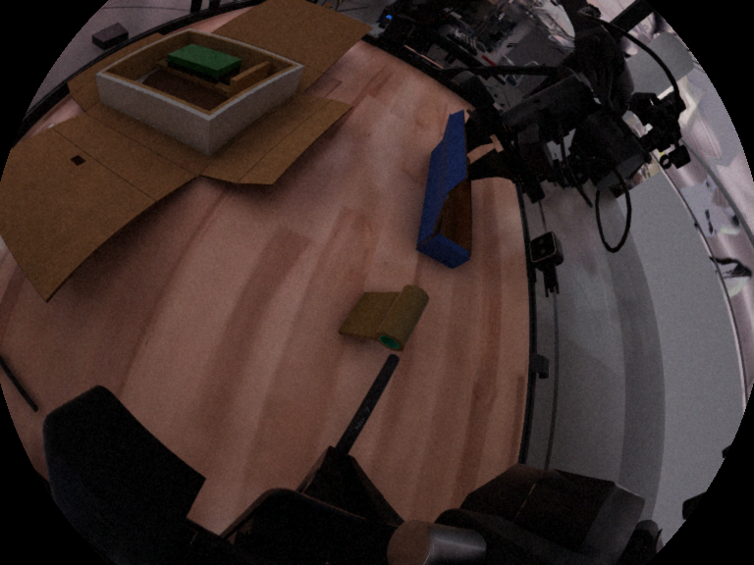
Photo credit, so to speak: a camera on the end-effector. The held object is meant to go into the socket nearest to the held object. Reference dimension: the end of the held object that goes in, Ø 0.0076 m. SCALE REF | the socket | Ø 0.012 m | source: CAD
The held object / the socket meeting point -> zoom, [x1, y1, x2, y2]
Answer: [340, 300, 440, 400]
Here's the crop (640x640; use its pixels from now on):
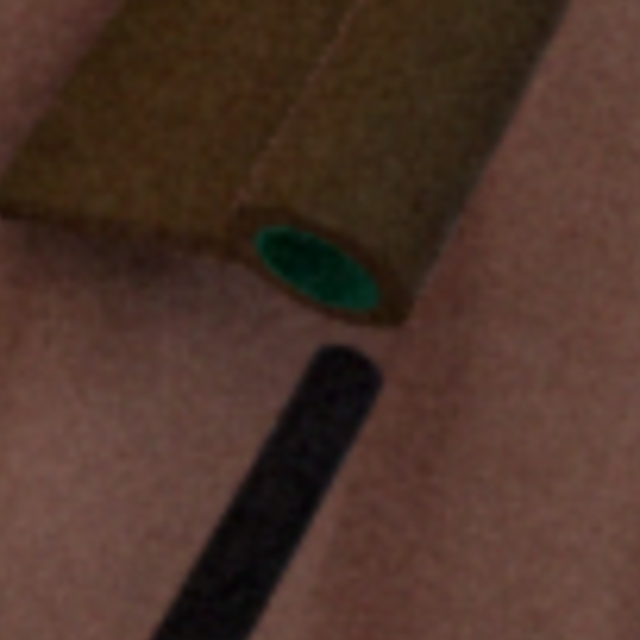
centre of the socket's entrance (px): [316, 269]
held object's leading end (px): [358, 352]
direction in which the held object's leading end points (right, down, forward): [0.47, -0.74, 0.48]
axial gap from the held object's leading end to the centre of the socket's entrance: 8.1 mm
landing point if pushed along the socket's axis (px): [397, 281]

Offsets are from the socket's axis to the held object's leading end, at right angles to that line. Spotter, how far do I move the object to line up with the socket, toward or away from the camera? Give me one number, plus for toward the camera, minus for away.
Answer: -6.7 mm

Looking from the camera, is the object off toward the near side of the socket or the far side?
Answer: Near side
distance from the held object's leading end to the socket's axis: 9.8 mm
